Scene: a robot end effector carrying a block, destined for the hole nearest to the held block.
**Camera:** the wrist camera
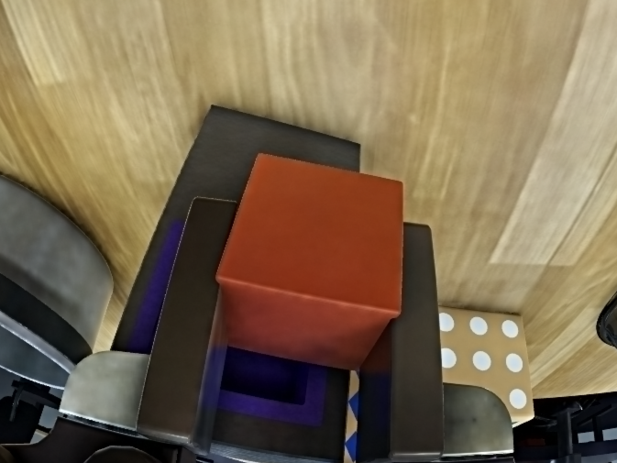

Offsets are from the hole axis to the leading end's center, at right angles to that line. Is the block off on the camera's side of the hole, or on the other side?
the other side
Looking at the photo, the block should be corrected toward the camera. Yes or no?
Yes
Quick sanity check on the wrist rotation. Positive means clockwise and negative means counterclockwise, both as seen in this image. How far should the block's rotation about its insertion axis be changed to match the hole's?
-2.7°
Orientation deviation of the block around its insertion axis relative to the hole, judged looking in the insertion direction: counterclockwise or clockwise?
clockwise
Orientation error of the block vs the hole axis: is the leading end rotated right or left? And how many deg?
7.5° right
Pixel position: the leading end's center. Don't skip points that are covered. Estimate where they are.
(302, 301)
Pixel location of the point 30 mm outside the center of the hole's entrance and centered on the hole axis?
(264, 224)
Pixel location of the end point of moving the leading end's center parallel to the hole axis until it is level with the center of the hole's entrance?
(300, 306)
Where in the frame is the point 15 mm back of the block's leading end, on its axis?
(312, 260)
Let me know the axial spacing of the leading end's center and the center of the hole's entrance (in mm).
2.4
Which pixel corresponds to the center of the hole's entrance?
(238, 316)
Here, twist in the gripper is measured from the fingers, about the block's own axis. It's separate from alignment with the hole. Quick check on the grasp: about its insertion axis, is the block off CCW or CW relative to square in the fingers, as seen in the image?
CW
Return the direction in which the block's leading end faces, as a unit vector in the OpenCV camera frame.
[-0.11, 0.64, 0.76]
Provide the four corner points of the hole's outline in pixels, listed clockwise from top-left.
(184, 236), (320, 270), (304, 405), (141, 368)
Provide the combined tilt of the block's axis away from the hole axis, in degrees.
7.8
